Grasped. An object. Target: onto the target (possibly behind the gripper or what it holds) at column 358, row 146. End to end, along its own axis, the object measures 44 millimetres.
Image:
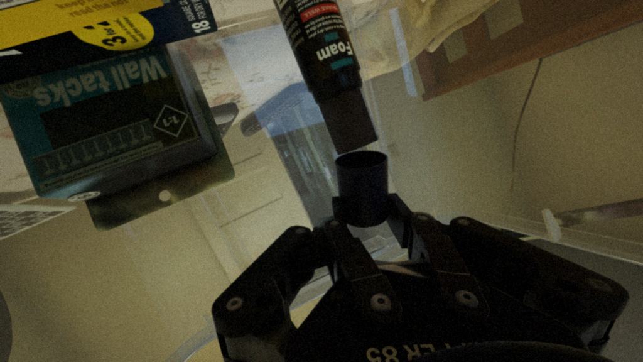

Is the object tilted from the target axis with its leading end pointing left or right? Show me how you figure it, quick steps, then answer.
Leading end at (360, 158)
30 mm back along its center line: (363, 198)
If it were straight, that would be at (376, 200)
The difference has a component of 11.6 px left
At about 1.46 px/mm, that's 11.6 / 1.46 = 7.9 mm
Its rear end leans asin(7.9 / 30) = 15° that way, so its leading end points right
=> Right
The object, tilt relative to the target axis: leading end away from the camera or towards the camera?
Towards
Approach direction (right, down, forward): [-0.38, -0.91, -0.15]
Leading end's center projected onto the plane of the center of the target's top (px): (356, 147)
